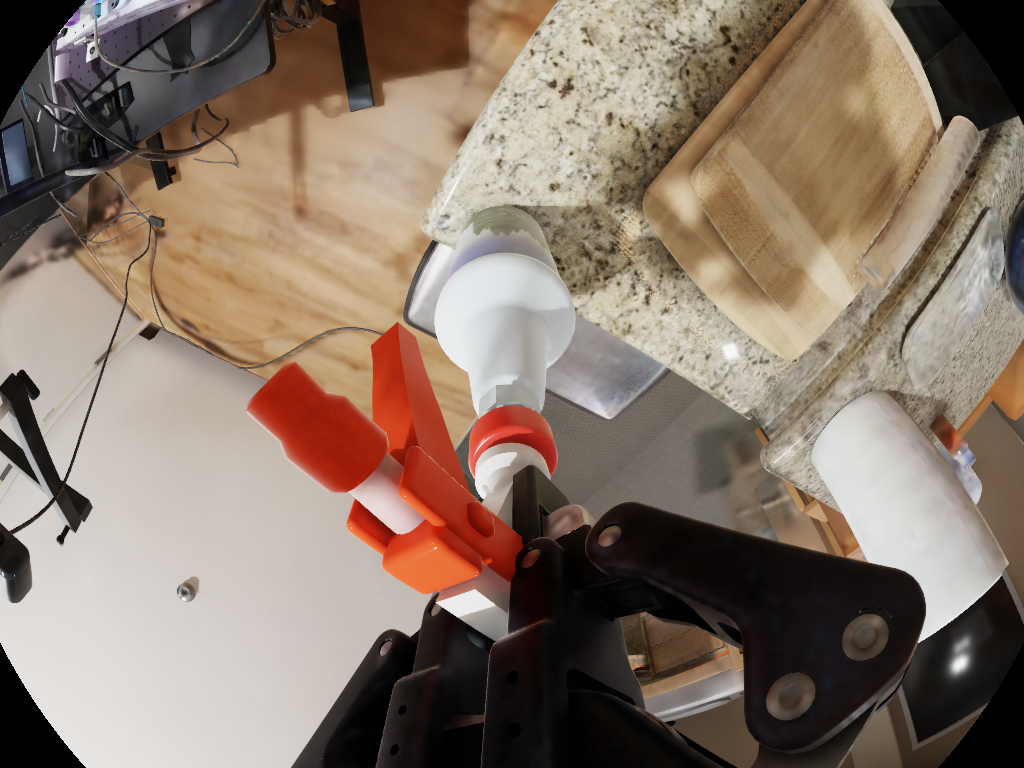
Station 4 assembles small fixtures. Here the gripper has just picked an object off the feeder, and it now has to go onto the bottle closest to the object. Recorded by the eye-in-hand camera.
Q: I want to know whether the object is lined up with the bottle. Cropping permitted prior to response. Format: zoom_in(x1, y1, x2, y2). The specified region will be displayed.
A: zoom_in(440, 370, 570, 500)
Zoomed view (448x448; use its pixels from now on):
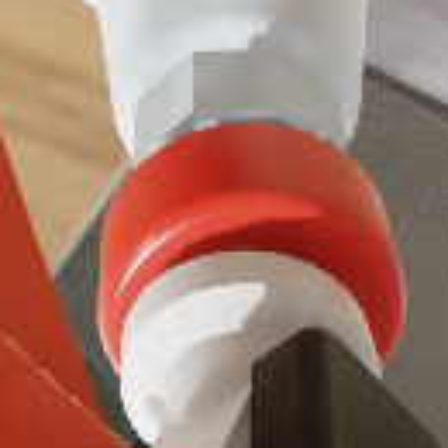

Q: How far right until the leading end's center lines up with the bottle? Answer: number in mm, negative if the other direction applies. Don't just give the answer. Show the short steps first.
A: Leading end at (245,247), bottle at (241,189)
Gap along the axis ≈ 11.7 mm
Pushed straight on, it lands at (241,178)
Its miss has a component of 0.8 px right
Scale that way ≈ 8.25 px/mm
Offset = 0.8 / 8.25 = 0.1 mm
Answer: -0.1

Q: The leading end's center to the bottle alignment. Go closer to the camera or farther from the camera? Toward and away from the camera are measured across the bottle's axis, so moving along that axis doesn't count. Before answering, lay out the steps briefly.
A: Leading end at (245,247), bottle at (241,189)
Gap along the axis ≈ 11.7 mm
Pushed straight on, it lands at (241,178)
Its miss has a component of 11.2 px closer to the camera
Scale that way ≈ 5.99 px/mm
Offset = 11.2 / 5.99 = 1.9 mm
Answer: farther

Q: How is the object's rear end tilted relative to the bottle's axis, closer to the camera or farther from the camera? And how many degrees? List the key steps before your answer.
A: If it were straight, the object would be seen about 46° from end-on
It's seen about 35° from end-on
Its rear end leans 46 - 35 = 11° closer to the camera, so its leading end points farther from the camera
Answer: closer, 11°
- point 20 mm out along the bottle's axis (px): (247,313)
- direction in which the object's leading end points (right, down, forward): [-0.07, -0.44, 0.90]
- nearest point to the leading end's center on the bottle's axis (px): (245,258)
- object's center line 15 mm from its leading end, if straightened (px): (250,348)
